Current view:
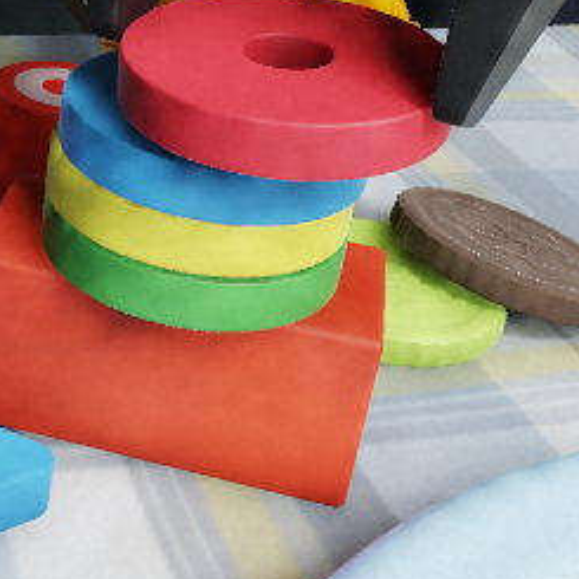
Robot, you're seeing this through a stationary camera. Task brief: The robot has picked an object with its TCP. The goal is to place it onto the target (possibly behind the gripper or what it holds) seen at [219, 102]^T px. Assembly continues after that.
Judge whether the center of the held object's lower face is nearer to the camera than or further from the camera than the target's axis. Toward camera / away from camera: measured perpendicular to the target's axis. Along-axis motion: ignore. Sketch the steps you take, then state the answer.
Leading end at (281, 104), target at (219, 102)
Gap along the axis ≈ 4.0 mm
Pushed straight on, it lands at (276, 131)
Its miss has a component of 18.9 px nearer to the camera
Scale that way ≈ 2.77 px/mm
Offset = 18.9 / 2.77 = 6.8 mm
=> nearer

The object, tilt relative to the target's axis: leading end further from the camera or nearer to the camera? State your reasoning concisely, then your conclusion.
If it were straight, the object would be seen about 68° from end-on
It's seen about 65° from end-on
Its top leans 68 - 65 = 3° nearer to the camera, so its leading end points further from the camera
=> further

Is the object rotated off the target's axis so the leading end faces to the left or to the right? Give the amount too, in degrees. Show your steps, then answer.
Leading end at (281, 104)
10 mm back along its center line: (289, 35)
If it were straight, that would be at (295, 34)
The difference has a component of 6.0 px to the left
At about 7.78 px/mm, that's 6.0 / 7.78 = 0.8 mm
Its top leans asin(0.8 / 10) = 5° that way, so its leading end points to the right
=> 5° right
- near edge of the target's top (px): (203, 166)
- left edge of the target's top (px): (65, 74)
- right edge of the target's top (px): (379, 130)
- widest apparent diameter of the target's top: 317 px
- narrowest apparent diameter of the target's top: 118 px
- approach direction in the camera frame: [-0.11, 0.91, 0.41]
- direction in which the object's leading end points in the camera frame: [-0.02, 0.90, 0.44]
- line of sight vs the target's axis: 68°
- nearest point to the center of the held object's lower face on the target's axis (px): (224, 75)
